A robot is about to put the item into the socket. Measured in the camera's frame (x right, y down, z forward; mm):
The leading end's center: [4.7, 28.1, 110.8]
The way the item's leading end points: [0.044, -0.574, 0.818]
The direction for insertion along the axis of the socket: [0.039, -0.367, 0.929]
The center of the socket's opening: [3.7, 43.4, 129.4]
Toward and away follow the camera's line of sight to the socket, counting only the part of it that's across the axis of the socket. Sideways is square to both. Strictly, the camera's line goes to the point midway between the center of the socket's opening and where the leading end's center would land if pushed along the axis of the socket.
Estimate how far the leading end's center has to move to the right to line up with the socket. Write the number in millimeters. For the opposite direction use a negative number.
-1.6
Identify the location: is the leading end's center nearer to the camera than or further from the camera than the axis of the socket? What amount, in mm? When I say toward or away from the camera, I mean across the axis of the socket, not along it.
21.1 mm nearer
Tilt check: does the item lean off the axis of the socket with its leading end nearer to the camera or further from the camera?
nearer
